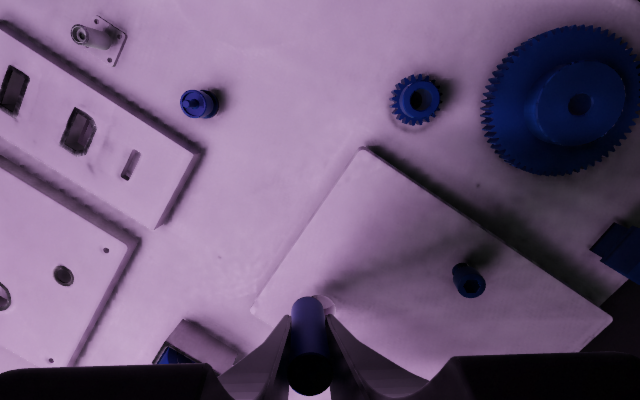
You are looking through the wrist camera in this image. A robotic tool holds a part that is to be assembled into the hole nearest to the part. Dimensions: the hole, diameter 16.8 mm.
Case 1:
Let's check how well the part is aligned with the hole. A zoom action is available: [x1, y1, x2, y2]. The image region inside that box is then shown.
[200, 190, 410, 400]
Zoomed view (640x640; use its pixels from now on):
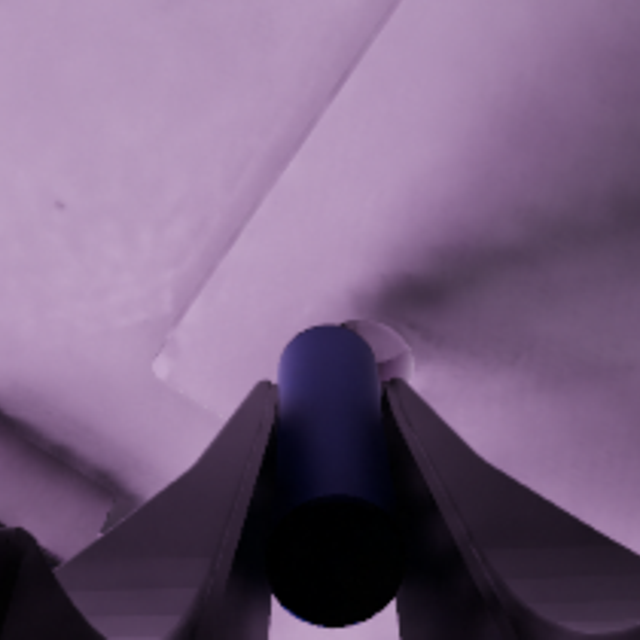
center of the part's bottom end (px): (327, 371)
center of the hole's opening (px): (363, 364)
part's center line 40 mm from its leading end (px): (334, 517)
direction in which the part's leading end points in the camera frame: [-0.06, -0.10, 0.99]
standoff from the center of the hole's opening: 0.0152 m
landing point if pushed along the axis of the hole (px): (338, 319)
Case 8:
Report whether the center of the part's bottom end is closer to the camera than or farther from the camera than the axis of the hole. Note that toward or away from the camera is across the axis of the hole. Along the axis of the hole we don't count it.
closer
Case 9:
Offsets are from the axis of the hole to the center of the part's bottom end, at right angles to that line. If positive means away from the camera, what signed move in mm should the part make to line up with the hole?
+7.6 mm
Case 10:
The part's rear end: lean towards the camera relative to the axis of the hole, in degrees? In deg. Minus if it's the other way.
10.5
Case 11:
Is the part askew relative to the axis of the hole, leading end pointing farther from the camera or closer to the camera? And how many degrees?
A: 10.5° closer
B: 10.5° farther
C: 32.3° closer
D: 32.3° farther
B
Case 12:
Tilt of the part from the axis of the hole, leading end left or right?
left
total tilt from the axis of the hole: 12.4°
